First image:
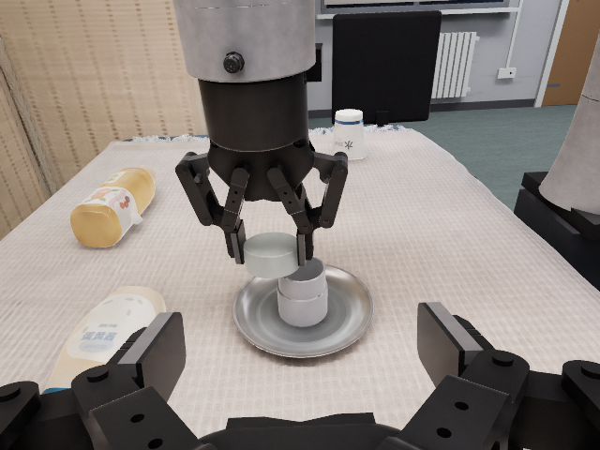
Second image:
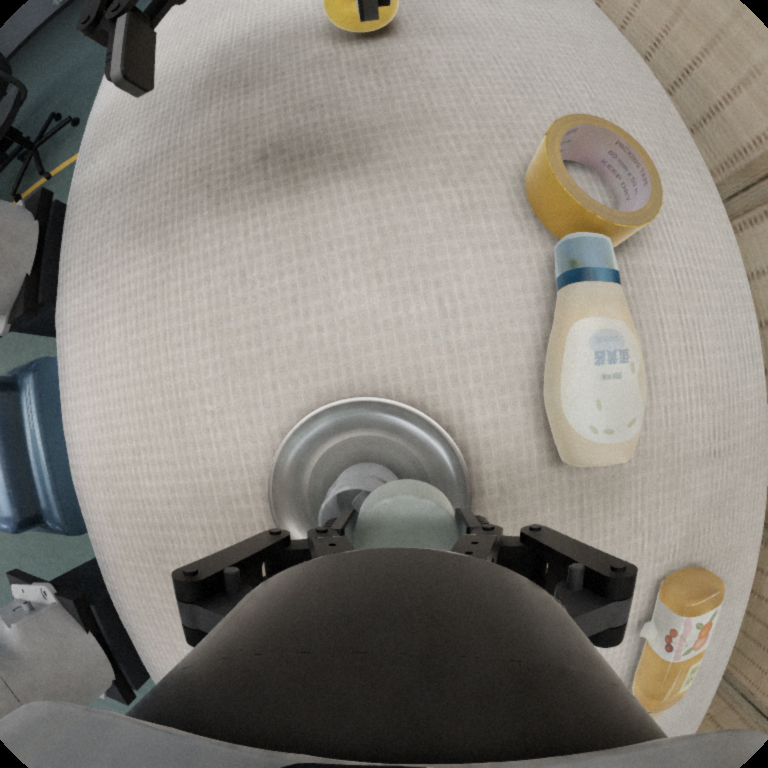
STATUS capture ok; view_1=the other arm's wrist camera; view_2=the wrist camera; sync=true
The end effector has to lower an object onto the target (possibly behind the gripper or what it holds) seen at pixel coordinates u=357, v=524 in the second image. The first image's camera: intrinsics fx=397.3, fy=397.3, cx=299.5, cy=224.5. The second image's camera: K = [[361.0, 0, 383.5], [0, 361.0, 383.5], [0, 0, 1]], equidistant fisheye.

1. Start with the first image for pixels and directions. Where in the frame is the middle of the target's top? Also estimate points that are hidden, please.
(301, 267)
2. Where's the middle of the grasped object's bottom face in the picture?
(272, 264)
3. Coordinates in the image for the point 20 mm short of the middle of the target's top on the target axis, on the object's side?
(301, 249)
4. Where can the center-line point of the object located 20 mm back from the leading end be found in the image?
(271, 245)
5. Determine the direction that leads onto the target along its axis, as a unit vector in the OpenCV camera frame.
[0.03, 0.87, 0.50]
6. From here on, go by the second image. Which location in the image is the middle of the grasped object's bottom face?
(406, 523)
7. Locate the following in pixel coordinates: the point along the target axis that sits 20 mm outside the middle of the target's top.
(351, 538)
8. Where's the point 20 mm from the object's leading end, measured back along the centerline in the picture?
(406, 542)
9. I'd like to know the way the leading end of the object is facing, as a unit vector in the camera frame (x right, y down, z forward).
[0.06, -0.10, 0.99]
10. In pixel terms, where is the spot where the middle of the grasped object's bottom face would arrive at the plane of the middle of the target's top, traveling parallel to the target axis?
(406, 520)
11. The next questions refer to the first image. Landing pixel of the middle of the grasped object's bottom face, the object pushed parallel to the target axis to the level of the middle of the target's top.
(272, 267)
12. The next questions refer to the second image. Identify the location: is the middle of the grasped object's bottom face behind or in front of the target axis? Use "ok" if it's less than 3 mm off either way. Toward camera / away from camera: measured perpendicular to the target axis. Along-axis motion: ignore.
In front
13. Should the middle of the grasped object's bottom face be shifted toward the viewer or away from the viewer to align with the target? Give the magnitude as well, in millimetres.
Away, 8 mm
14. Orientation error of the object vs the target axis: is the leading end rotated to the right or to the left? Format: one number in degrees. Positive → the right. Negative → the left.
-2
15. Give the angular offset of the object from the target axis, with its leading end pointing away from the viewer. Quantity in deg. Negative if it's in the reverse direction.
-6
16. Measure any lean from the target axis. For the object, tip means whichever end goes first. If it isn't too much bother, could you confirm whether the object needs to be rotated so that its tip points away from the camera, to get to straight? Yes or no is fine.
Yes
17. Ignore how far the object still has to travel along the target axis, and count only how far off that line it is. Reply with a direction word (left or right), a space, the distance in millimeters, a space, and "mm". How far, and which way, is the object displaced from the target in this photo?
right 26 mm
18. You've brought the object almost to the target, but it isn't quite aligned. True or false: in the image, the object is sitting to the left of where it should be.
False
